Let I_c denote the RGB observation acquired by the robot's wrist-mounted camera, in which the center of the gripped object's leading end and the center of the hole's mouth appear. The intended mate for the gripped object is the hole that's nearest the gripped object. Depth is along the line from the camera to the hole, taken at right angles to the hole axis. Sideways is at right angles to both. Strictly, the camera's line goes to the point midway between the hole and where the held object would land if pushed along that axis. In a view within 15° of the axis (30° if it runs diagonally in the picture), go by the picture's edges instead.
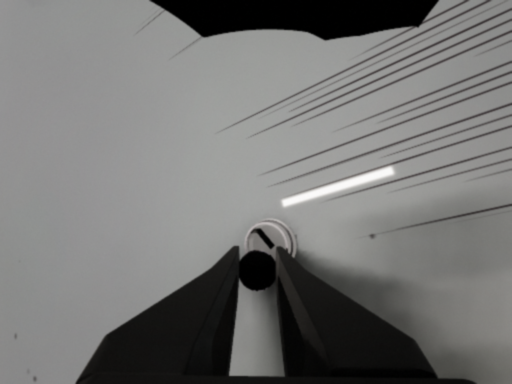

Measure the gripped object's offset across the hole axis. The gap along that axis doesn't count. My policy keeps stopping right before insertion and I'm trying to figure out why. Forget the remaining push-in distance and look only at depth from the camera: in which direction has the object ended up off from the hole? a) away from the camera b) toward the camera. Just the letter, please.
a
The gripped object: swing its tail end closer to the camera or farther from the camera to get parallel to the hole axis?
farther
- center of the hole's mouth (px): (265, 246)
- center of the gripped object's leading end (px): (257, 269)
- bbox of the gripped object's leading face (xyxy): [238, 249, 276, 289]
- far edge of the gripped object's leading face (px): (239, 277)
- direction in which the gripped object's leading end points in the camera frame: [0.00, 0.15, 0.99]
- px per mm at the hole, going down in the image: 1.9
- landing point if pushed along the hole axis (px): (261, 267)
